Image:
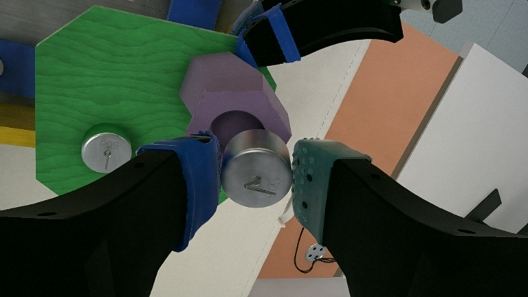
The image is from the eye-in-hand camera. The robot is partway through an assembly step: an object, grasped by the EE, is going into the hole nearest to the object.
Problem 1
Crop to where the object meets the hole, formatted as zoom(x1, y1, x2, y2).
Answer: zoom(170, 90, 340, 260)
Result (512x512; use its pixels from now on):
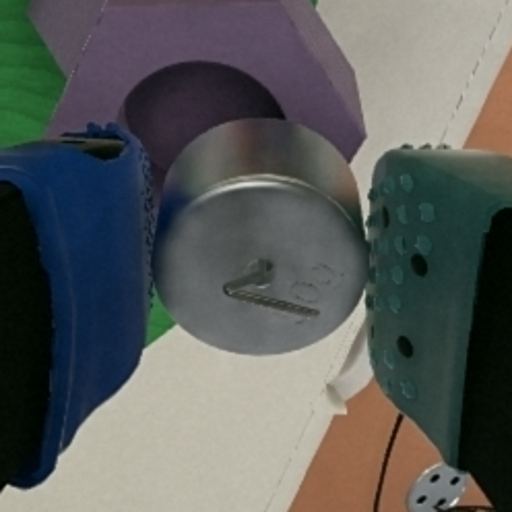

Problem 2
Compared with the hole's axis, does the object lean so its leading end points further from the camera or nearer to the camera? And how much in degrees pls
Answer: 1° nearer

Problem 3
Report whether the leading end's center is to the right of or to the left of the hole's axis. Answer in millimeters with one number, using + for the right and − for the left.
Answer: 8.4

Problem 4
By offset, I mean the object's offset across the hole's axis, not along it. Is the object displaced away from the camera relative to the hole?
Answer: No

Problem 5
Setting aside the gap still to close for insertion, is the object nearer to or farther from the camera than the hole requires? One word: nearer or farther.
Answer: nearer
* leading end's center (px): (260, 204)
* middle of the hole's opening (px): (201, 144)
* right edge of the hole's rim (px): (290, 151)
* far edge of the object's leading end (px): (252, 285)
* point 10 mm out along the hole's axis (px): (197, 176)
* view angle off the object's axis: 31°
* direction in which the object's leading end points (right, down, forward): [-0.02, -0.49, 0.87]
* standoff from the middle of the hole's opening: 21.1 mm
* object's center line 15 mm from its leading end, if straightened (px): (259, 270)
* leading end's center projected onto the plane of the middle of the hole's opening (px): (262, 132)
